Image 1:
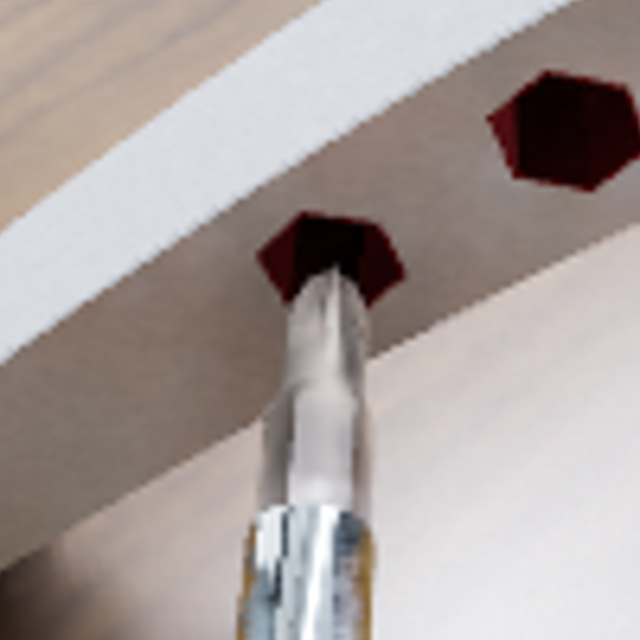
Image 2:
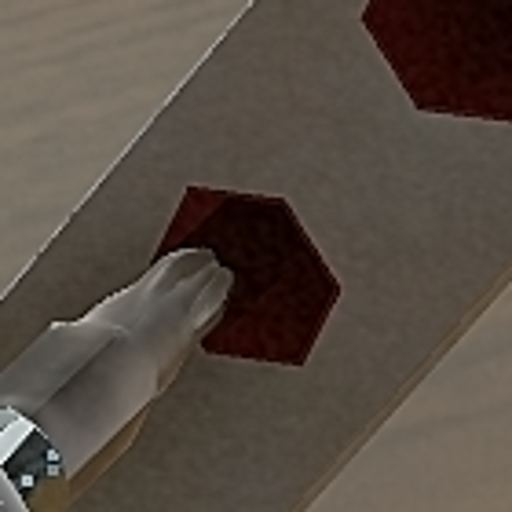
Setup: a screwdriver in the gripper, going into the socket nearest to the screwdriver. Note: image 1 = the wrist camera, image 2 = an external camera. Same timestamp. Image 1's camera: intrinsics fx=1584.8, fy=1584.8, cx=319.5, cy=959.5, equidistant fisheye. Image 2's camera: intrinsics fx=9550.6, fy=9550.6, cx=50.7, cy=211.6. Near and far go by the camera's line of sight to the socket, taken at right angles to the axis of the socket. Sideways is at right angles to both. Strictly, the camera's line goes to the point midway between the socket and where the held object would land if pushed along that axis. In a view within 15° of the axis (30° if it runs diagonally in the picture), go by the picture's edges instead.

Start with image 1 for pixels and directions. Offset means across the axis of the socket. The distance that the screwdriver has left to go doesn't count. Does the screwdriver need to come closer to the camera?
No.
